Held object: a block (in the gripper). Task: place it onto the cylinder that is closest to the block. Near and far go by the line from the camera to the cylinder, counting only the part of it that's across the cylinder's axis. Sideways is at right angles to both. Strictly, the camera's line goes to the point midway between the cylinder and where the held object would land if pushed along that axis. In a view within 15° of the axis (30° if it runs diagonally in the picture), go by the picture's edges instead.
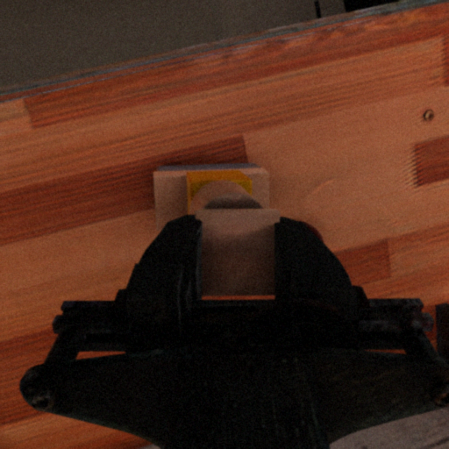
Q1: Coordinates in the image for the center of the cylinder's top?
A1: x=232, y=230
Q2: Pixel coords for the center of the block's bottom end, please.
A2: x=237, y=247
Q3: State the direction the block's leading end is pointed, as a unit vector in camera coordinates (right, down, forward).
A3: [0.01, -0.09, 1.00]
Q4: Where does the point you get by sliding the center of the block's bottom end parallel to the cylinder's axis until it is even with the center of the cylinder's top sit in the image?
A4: x=234, y=243
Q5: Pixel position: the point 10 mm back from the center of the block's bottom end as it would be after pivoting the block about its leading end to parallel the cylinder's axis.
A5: x=241, y=256
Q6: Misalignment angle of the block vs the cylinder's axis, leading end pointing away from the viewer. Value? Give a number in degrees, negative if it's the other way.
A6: 14
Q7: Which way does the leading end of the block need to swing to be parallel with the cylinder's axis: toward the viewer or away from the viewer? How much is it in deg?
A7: Toward, 14 degrees
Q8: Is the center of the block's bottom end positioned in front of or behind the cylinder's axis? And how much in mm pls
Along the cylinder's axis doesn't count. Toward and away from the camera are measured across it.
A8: Behind, 5.2 mm
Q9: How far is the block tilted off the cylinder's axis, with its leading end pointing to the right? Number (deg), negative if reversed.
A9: 3
